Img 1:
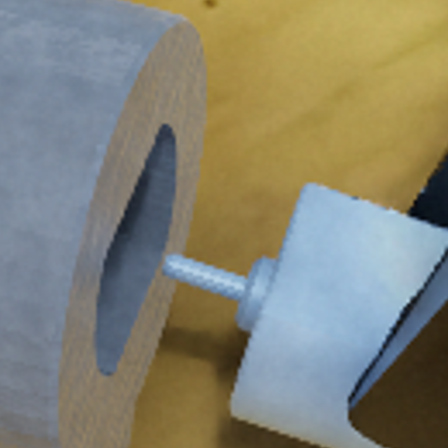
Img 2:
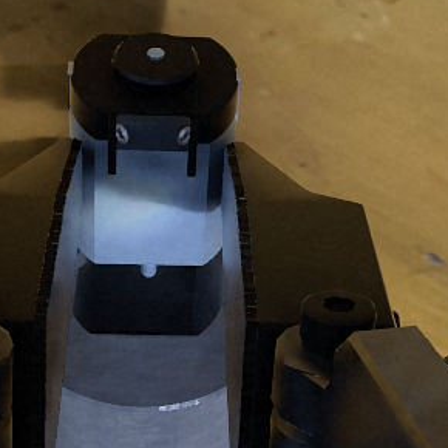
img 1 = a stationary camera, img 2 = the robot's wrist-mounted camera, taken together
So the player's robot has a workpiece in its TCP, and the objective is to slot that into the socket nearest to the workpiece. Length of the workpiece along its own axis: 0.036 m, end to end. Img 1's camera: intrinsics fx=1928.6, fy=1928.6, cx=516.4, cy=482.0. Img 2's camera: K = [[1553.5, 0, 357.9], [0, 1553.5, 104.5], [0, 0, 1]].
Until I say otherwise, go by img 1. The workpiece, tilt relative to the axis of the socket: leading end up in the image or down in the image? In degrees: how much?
Up, 4 deg
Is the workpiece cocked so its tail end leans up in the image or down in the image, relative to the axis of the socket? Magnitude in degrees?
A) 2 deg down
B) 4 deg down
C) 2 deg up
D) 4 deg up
B
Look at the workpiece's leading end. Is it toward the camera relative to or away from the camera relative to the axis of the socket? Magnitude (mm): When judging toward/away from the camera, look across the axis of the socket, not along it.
Away, 0.1 mm
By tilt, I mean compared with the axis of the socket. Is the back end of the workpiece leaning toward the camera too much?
No
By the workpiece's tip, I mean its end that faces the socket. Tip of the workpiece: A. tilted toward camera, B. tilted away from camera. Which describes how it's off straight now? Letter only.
A
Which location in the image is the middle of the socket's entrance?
(137, 251)
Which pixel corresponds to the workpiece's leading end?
(165, 263)
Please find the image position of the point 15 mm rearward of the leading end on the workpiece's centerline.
(342, 323)
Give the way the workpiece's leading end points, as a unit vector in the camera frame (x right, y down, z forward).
[-0.94, -0.31, -0.12]
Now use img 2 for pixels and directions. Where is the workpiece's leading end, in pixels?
(148, 273)
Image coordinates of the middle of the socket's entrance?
(146, 285)
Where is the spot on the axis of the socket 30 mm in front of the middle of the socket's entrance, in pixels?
(152, 134)
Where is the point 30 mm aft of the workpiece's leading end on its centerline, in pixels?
(154, 94)
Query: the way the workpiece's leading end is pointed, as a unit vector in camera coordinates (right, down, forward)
[-0.11, 0.78, 0.62]
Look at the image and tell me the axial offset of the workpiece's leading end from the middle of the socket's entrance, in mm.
2.4 mm
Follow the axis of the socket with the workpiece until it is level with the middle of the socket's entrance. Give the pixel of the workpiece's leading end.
(148, 283)
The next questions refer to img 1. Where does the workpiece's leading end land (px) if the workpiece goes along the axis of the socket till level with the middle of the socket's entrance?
(136, 256)
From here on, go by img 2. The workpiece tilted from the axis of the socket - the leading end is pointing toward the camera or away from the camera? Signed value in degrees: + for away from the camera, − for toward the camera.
-8
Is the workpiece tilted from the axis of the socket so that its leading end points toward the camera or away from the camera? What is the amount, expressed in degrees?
Toward, 8 deg
